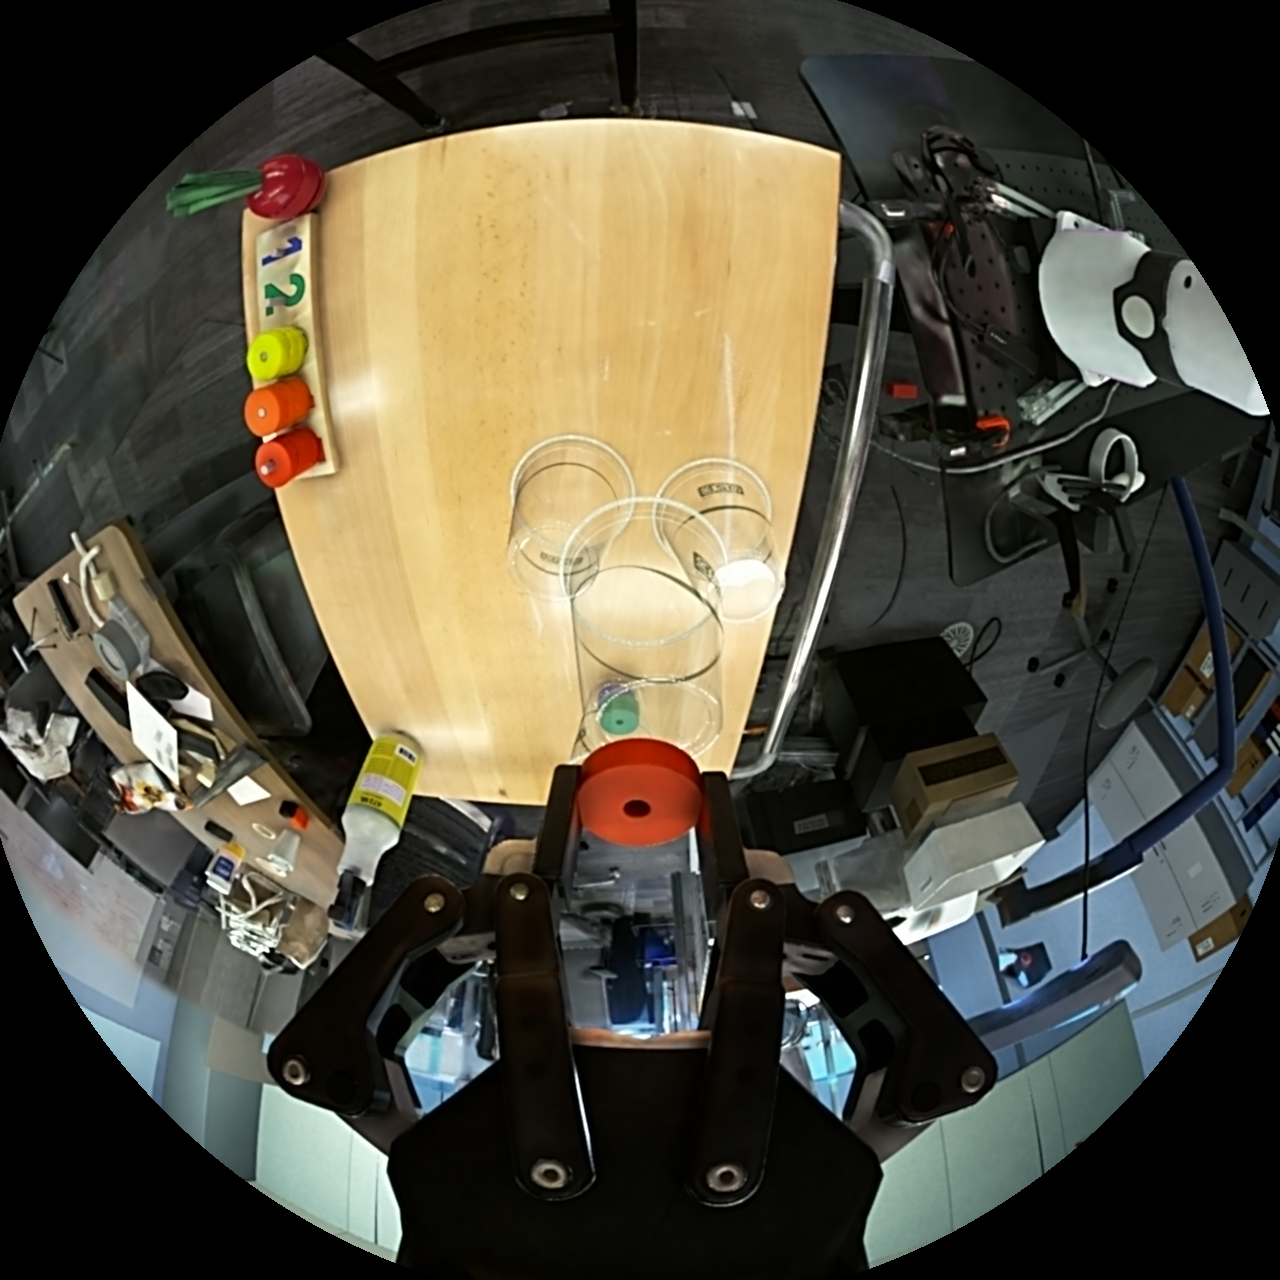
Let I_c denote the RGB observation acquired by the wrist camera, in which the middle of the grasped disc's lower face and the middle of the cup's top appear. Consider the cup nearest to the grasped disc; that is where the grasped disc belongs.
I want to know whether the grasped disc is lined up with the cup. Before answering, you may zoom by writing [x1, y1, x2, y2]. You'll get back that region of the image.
[470, 510, 810, 850]
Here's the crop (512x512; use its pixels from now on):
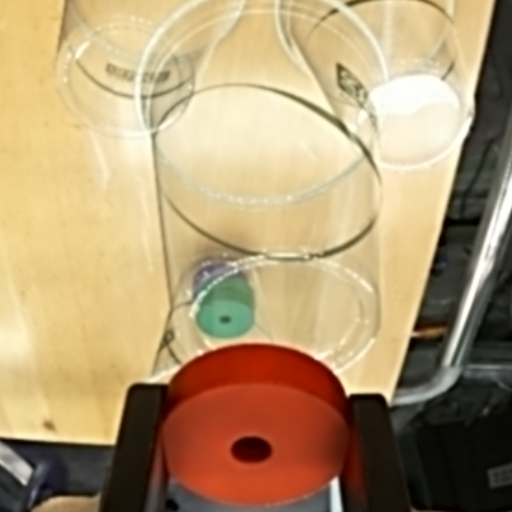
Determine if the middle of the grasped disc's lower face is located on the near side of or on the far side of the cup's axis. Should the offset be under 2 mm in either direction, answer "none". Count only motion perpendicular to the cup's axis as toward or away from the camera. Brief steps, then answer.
Leading end at (254, 411), cup at (277, 319)
Gap along the axis ≈ 35.2 mm
Pushed straight on, it lands at (250, 285)
Its miss has a component of 34.8 px to the near side
Scale that way ≈ 2.87 px/mm
Offset = 34.8 / 2.87 = 12.1 mm
=> near side
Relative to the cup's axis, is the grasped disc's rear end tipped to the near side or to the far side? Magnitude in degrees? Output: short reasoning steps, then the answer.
Leading end at (254, 411)
10 mm back along its center line: (254, 449)
If it were straight, that would be at (256, 454)
The difference has a component of 4.4 px to the near side
At about 2.69 px/mm, that's 4.4 / 2.69 = 1.6 mm
Its rear end leans asin(1.6 / 10) = 9° that way, so its leading end points to the far side
=> 9° to the near side
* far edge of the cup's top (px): (279, 370)
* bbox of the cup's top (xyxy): [193, 258, 360, 370]
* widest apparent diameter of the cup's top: 167 px
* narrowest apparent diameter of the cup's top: 111 px
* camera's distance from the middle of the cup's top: 17.1 cm
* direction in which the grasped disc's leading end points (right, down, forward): [0.00, -0.48, 0.88]
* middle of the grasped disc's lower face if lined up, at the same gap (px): (285, 441)
